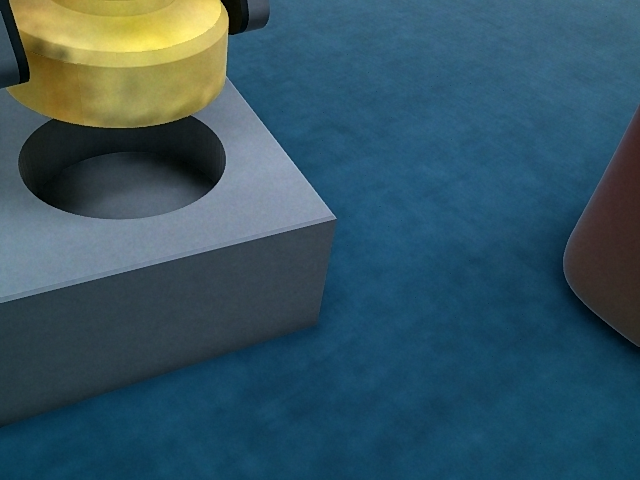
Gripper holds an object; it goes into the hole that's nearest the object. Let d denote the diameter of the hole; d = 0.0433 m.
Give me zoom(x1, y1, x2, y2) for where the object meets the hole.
zoom(0, 0, 330, 330)
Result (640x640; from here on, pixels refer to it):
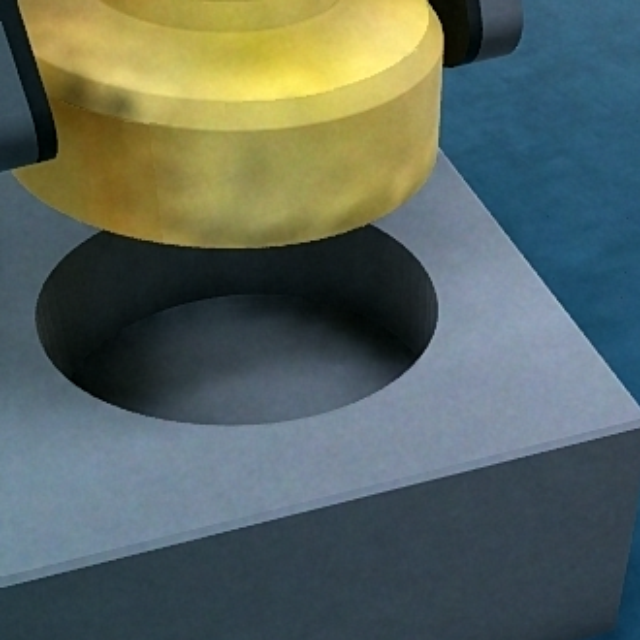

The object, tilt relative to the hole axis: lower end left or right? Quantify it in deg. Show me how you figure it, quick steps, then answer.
Lower end at [228, 135]
10 mm back along its center line: [222, 42]
If it were straight, that would be at [219, 39]
The difference has a component of 2.8 px right
At about 10.95 px/mm, that's 2.8 / 10.95 = 0.3 mm
Its rear end leans asin(0.3 / 10) = 2° that way, so its lower end points left
So: Left, 2°

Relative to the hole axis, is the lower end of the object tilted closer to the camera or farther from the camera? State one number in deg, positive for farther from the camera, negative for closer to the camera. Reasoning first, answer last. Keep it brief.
If it were straight, the object would be seen about 62° from end-on
It's seen about 59° from end-on
Its rear end leans 62 - 59 = 3° closer to the camera, so its lower end points farther from the camera
So: 3

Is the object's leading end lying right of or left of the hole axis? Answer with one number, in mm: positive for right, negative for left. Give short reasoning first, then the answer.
Lower end at [228, 135], hole at [244, 299]
Gap along the axis ≈ 20.3 mm
Pushed straight in, it lands at [244, 300]
Its miss has a component of 0.7 px left
Scale that way ≈ 9.32 px/mm
Offset = 0.7 / 9.32 = 0.1 mm
So: -0.1

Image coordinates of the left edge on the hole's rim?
[33, 309]

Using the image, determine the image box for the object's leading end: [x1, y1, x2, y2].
[1, 35, 437, 258]

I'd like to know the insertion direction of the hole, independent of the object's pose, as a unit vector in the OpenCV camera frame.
[-0.12, 0.74, 0.67]

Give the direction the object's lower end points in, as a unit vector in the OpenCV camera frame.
[-0.16, 0.70, 0.69]
